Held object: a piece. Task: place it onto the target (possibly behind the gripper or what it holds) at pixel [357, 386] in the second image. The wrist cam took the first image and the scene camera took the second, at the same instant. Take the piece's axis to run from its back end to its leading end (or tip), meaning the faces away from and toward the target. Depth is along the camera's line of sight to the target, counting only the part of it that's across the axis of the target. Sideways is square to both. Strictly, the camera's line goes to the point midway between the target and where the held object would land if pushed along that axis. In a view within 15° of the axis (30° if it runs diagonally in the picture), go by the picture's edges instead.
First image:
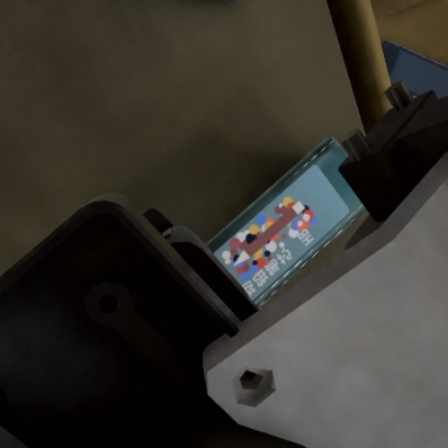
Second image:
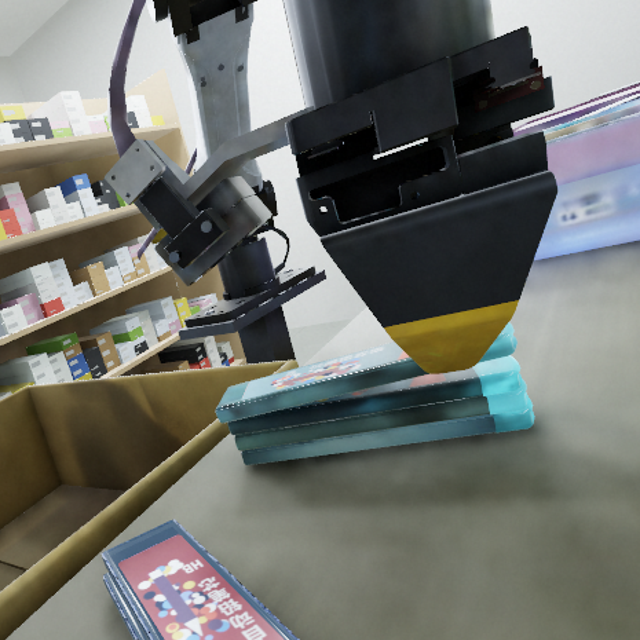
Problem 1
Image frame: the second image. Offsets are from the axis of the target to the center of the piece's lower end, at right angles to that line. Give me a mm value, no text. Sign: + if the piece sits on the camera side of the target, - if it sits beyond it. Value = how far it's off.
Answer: 8.3

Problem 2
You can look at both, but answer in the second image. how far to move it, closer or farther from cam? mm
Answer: farther, 8.3 mm

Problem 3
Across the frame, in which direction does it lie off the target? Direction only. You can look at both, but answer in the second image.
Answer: left

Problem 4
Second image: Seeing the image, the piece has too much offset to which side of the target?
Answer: The left

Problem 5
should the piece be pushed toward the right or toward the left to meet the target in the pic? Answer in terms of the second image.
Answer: toward the right

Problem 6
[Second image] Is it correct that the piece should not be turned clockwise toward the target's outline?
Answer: Yes

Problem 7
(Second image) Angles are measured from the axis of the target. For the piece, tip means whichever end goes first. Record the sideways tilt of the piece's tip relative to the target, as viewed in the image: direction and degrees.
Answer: Right, 5°
